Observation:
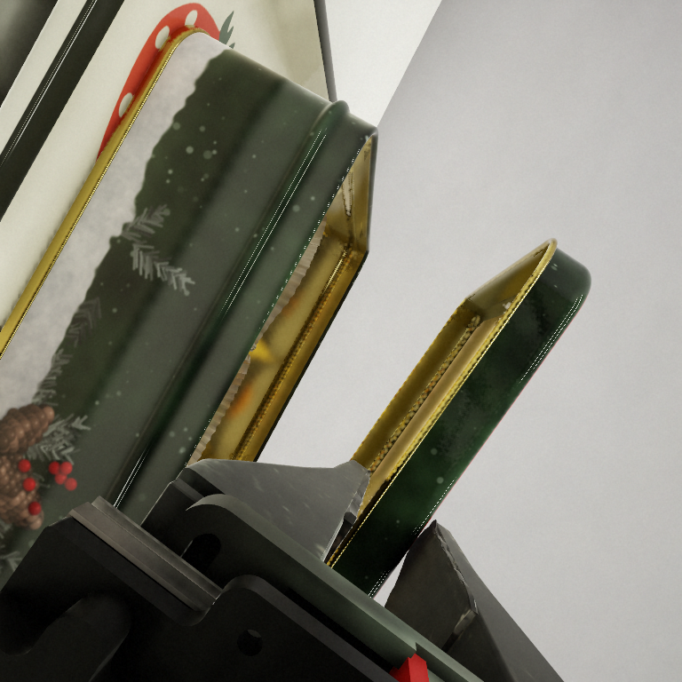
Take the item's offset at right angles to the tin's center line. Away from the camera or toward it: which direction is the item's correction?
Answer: Toward the camera.
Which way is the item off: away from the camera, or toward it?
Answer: away
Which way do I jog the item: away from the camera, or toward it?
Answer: toward
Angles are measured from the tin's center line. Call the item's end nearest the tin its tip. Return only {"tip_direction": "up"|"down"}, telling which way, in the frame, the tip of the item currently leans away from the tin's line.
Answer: {"tip_direction": "up"}
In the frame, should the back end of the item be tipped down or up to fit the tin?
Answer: up
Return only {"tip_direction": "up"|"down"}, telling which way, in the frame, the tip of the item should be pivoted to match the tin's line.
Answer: {"tip_direction": "down"}
